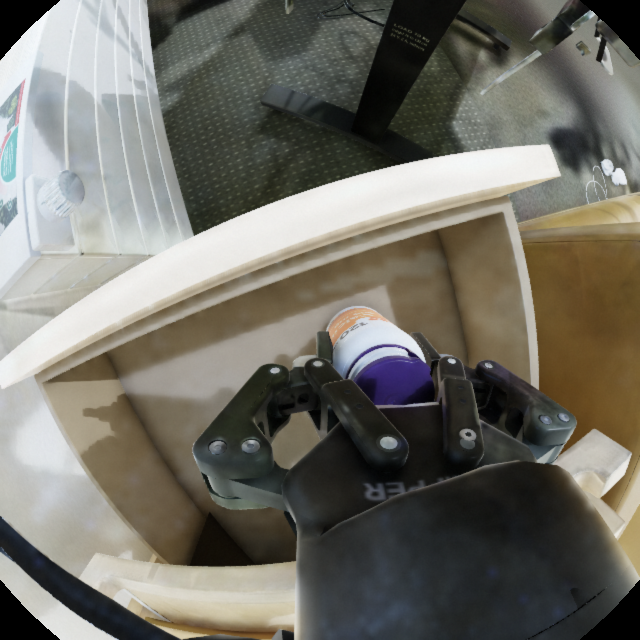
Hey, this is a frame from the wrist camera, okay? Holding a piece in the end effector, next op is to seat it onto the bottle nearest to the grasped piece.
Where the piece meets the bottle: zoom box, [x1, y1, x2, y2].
[310, 340, 460, 490]
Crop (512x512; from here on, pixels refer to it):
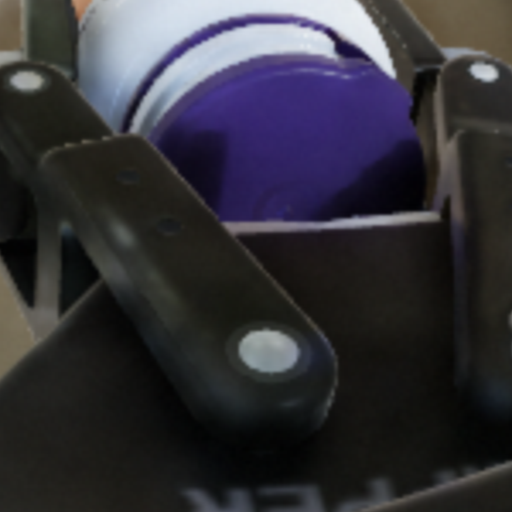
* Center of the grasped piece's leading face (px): [279, 193]
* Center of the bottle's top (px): [274, 180]
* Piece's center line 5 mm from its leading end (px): [290, 210]
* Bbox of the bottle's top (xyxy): [141, 51, 398, 295]
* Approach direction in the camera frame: [-0.03, -0.18, 0.98]
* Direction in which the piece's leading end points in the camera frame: [-0.04, -0.17, 0.98]
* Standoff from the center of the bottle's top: 2.7 mm
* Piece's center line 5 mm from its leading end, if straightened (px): [289, 210]
